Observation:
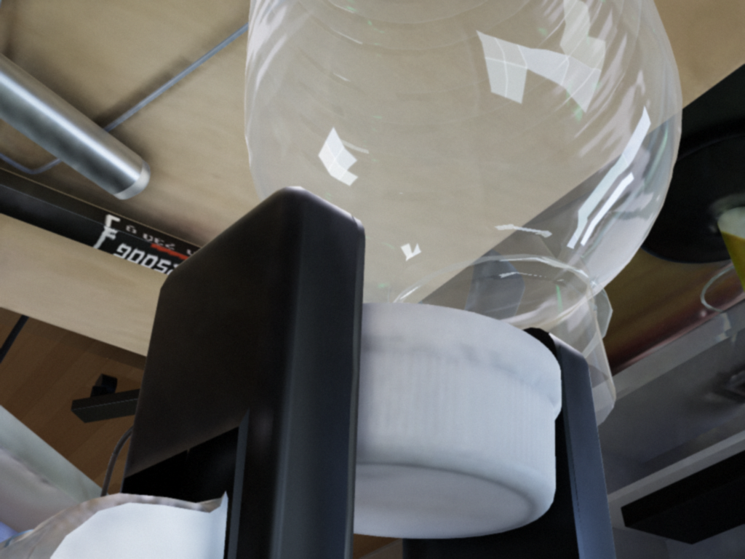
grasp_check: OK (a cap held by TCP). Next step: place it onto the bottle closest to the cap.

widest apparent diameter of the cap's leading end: 310 px
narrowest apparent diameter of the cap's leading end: 125 px
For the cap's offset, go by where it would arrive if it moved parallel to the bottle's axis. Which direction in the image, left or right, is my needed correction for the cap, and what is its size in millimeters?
Right, 9.9 mm
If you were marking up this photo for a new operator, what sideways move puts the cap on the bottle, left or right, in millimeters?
Right, 9.9 mm
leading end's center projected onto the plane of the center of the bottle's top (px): (394, 257)
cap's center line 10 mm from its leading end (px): (398, 480)
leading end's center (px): (403, 373)
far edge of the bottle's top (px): (498, 397)
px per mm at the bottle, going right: 8.5
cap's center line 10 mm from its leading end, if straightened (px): (412, 474)
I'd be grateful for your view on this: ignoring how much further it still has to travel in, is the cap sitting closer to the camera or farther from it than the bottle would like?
closer
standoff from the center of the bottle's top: 14.0 mm
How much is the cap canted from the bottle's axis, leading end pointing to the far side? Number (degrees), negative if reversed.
-7
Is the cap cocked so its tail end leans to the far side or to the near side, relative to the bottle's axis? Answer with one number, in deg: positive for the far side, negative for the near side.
+7
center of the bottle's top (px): (495, 339)
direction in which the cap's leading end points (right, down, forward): [0.07, -0.87, 0.50]
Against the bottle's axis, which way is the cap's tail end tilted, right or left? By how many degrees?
left, 8°
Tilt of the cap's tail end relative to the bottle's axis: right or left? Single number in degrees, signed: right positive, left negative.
-8
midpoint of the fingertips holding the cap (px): (384, 310)
